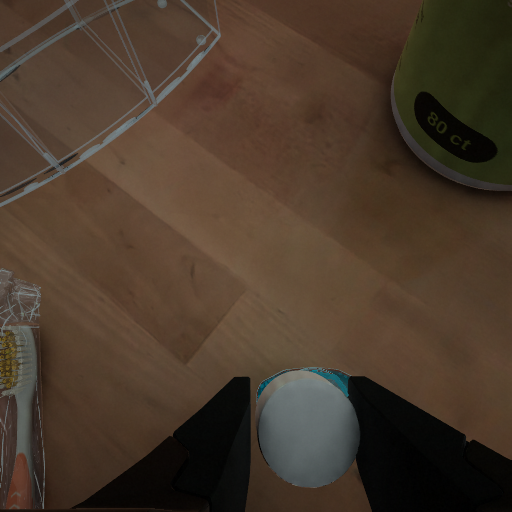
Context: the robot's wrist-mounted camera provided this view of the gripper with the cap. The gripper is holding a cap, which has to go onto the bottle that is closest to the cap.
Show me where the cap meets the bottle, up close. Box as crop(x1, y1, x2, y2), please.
crop(190, 300, 370, 480)
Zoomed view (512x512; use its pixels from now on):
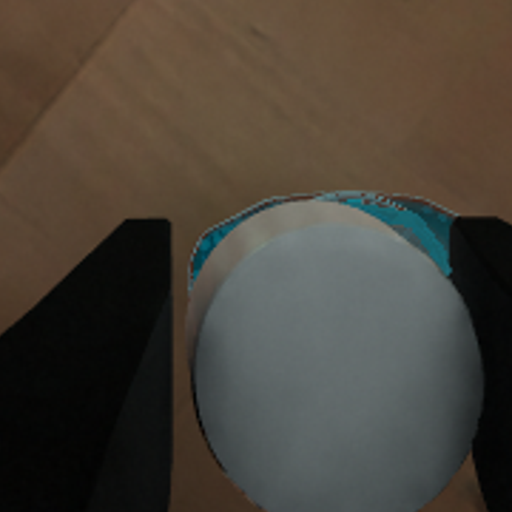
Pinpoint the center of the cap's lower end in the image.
(314, 333)
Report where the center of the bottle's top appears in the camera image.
(370, 298)
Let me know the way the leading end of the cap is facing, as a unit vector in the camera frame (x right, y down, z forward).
[0.00, 0.21, 0.98]
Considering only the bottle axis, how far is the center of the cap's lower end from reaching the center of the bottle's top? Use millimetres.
Can't tell exactly from nearly end-on: probably 0 to 12 mm. A side view would settle it.
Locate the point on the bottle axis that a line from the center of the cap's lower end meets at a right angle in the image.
(374, 301)
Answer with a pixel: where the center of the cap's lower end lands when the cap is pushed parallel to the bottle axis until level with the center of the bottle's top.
(311, 330)
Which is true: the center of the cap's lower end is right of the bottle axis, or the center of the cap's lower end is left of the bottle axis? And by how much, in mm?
left, 5.5 mm
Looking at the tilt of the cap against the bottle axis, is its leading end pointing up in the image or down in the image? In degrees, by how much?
up, 5°
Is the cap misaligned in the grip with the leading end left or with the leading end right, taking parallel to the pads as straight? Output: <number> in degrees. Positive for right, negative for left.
-1
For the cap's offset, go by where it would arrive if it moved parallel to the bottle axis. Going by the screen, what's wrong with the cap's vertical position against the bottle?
It's low
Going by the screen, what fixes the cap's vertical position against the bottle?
Bring it higher
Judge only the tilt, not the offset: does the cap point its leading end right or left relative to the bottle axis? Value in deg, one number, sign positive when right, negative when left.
-2
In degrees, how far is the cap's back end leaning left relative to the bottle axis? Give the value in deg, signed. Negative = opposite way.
-2
